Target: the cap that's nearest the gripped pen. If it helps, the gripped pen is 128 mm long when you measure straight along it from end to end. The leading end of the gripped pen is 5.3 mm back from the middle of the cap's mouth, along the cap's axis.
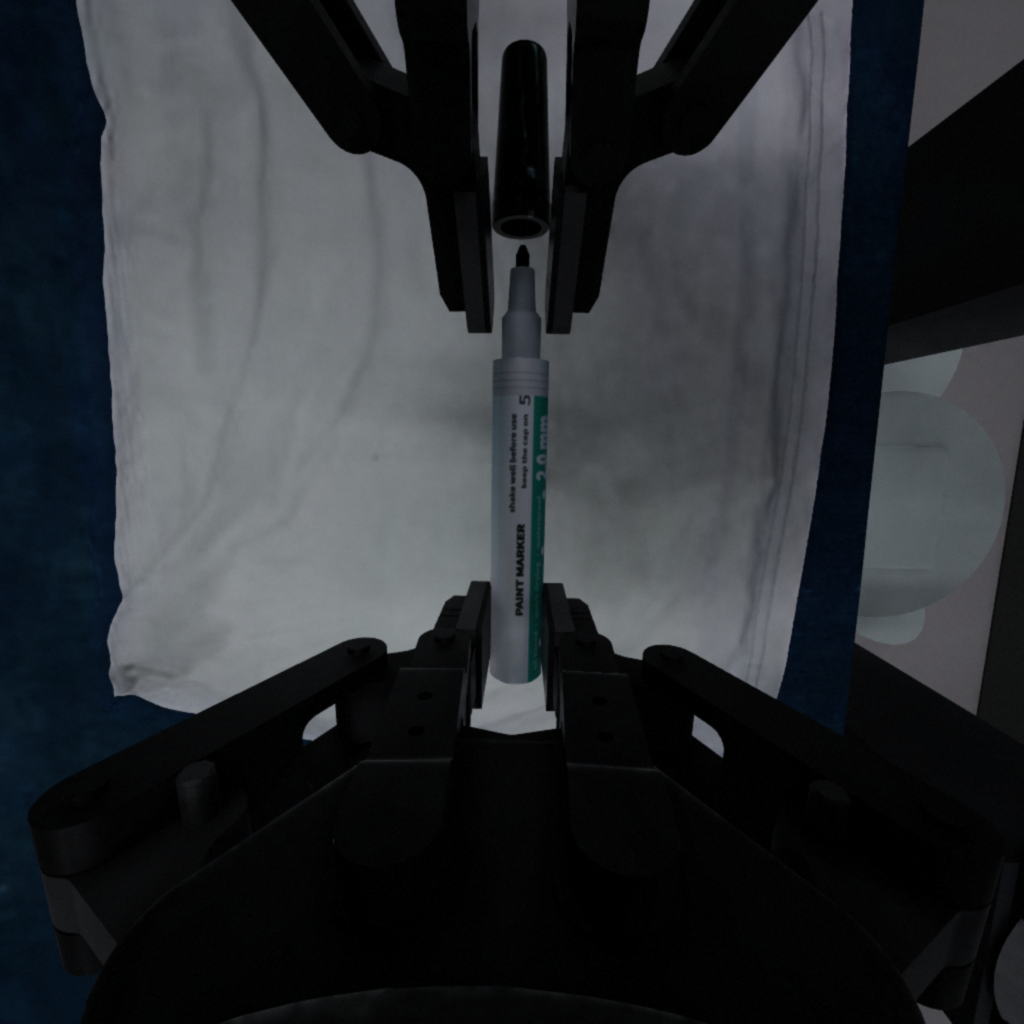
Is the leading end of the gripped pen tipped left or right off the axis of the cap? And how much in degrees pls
0 deg
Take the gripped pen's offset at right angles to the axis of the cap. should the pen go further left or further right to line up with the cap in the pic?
further left
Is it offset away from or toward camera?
Toward
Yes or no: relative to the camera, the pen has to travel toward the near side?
No
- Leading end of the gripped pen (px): (522, 245)
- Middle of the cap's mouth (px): (520, 228)
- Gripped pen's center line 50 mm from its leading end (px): (519, 426)
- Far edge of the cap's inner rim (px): (520, 236)
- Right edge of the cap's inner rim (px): (541, 228)
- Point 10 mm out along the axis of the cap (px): (520, 265)
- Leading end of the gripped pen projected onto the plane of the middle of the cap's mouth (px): (523, 225)
